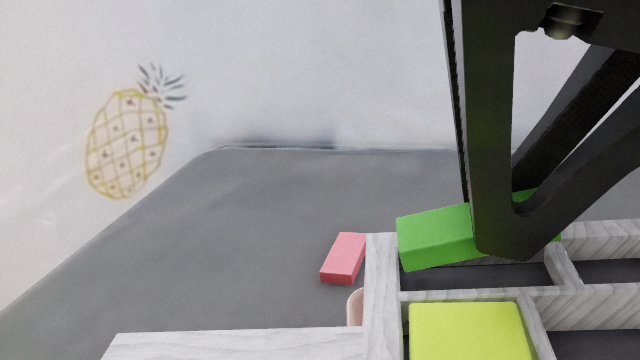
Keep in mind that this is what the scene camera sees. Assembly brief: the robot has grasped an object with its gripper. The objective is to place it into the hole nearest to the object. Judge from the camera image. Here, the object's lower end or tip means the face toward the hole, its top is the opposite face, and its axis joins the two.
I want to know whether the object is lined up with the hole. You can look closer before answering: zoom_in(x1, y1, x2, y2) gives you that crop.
zoom_in(280, 30, 610, 360)
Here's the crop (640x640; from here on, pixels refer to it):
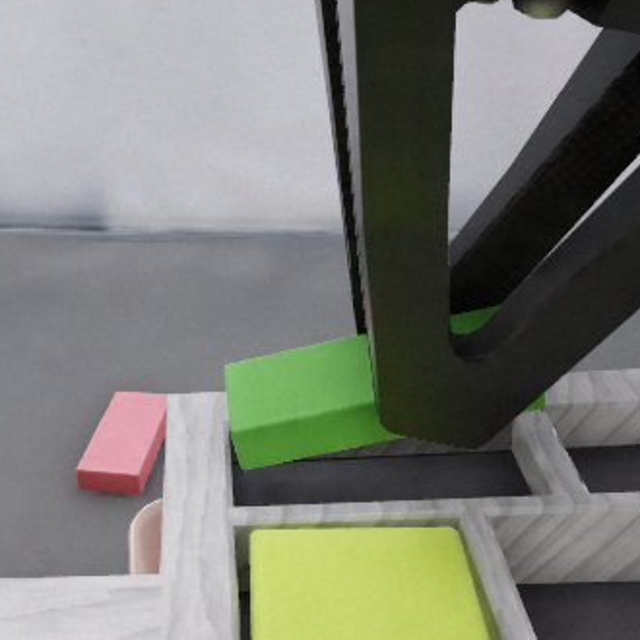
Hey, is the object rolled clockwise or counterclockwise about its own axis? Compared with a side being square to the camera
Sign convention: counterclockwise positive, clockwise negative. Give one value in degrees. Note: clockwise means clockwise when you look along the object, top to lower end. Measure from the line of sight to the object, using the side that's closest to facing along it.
3.3
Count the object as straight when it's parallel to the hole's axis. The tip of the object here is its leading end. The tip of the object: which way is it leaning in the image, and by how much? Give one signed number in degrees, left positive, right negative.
-10.0°
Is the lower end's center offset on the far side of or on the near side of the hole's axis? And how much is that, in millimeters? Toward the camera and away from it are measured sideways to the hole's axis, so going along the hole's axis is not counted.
0.3 mm to the far side
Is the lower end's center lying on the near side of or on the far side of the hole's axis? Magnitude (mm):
0.3 mm to the far side
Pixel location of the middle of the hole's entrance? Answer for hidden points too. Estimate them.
(378,454)
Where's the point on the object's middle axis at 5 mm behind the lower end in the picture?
(372,378)
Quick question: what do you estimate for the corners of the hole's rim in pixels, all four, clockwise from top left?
(226,422), (515,408), (557,493), (229,505)
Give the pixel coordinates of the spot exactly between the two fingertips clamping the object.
(414,390)
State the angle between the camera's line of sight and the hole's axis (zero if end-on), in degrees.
54.6
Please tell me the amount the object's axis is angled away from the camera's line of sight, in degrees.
55.5
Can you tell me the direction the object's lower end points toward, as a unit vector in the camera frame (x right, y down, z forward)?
[0.30, 0.86, 0.41]
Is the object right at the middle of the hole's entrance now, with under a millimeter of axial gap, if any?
No
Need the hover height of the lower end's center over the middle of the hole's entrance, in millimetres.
8.7
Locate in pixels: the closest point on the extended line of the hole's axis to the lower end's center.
(377,406)
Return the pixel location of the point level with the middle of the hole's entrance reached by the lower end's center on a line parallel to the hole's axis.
(378,453)
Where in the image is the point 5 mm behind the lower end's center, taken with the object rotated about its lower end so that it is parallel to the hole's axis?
(378,377)
